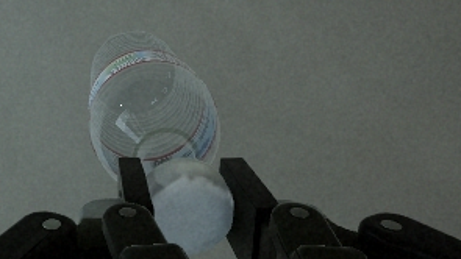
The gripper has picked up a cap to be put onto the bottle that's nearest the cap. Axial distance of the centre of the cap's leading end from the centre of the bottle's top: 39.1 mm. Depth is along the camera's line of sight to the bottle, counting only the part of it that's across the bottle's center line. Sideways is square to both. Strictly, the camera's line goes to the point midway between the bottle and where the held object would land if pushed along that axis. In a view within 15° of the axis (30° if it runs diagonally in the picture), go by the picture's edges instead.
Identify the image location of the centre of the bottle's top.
[169, 169]
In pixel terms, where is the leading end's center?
[181, 198]
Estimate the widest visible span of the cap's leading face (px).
91 px
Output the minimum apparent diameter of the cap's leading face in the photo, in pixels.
80 px
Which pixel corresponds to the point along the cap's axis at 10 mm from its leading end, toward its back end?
[188, 214]
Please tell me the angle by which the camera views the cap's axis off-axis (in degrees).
29°
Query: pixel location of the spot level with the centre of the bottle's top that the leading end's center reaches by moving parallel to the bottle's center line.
[164, 154]
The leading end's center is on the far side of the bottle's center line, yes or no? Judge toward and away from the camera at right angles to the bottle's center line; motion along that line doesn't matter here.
No
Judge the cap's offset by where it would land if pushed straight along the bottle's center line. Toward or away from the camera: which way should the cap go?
Away from the camera
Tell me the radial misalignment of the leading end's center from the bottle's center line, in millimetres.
7 mm
